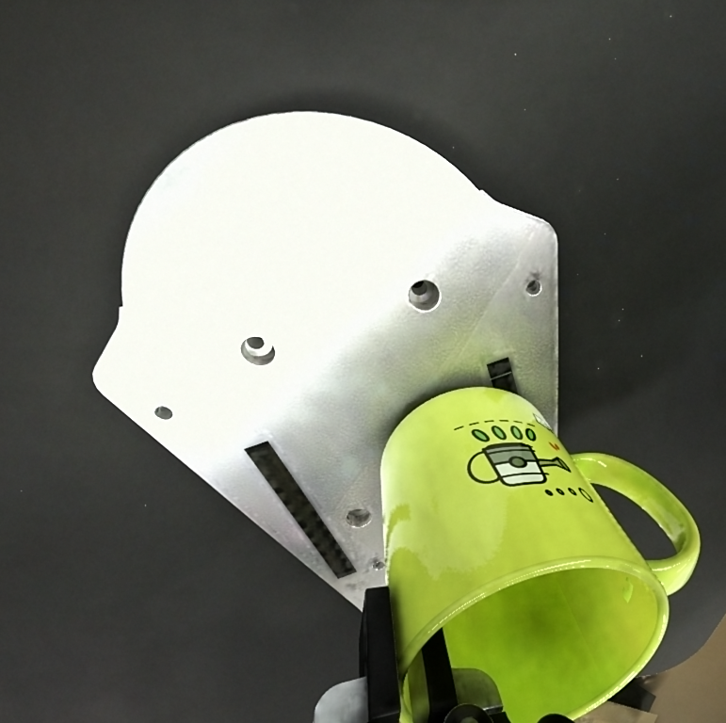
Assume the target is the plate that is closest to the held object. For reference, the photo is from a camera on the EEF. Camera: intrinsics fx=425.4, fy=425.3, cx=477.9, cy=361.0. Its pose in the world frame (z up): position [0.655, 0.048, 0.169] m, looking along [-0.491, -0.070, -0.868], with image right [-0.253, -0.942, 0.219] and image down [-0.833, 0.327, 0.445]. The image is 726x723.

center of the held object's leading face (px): (468, 459)
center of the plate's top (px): (400, 447)
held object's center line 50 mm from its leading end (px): (496, 540)
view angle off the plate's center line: 38°
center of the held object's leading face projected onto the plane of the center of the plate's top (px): (465, 451)
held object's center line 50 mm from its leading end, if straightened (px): (493, 542)

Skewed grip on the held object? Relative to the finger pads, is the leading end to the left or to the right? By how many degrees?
left, 1°

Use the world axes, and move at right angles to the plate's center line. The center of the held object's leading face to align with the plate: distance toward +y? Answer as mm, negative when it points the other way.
+28

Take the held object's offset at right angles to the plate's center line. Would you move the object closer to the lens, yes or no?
Yes

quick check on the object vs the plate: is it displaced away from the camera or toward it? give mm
away from the camera, 12 mm

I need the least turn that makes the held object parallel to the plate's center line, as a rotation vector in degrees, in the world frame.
[-1, -1, 0]

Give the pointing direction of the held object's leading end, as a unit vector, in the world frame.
[-0.01, 0.03, -1.00]

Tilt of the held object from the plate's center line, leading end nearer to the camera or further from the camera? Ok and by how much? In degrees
further, 1°

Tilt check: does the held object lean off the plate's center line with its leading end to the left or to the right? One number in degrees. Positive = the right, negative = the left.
-1

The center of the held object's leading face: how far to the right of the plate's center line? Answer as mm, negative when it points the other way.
+30

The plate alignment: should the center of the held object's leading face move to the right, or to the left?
left
